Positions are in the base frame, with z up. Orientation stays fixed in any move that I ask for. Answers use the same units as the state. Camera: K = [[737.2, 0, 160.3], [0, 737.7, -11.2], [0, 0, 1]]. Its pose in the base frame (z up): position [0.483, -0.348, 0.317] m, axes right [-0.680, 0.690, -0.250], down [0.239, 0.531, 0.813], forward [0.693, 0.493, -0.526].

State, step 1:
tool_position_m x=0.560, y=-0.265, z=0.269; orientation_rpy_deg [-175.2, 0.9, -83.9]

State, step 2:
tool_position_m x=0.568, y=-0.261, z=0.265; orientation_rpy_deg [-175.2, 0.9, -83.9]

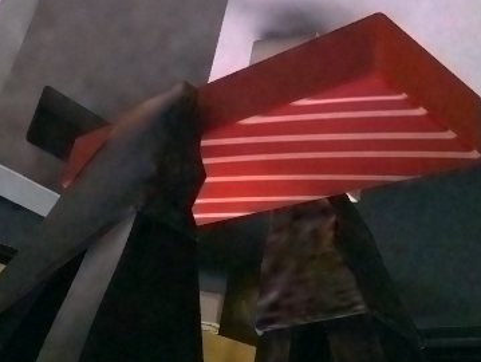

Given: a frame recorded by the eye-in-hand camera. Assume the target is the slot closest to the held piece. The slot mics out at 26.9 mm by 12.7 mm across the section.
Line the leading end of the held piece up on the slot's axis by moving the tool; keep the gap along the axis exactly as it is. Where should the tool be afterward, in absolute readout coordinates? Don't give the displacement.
x=0.568, y=-0.269, z=0.257
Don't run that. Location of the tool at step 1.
x=0.560, y=-0.265, z=0.269
